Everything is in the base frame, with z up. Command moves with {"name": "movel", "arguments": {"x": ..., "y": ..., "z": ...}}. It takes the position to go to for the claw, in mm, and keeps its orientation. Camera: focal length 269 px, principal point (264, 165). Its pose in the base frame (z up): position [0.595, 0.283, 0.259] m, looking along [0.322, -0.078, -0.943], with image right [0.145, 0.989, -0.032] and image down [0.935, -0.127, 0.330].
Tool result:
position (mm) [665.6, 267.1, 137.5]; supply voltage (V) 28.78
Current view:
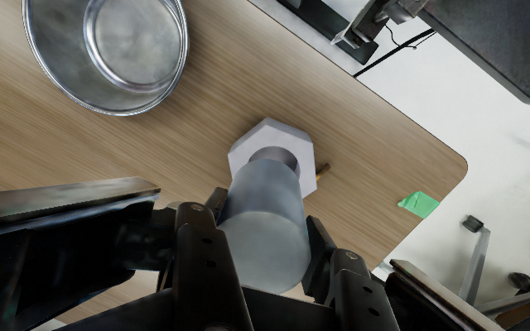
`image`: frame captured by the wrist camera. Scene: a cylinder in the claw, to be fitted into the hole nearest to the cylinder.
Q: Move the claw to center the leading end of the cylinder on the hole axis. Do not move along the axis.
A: {"name": "movel", "arguments": {"x": 678.0, "y": 269.7, "z": 137.5}}
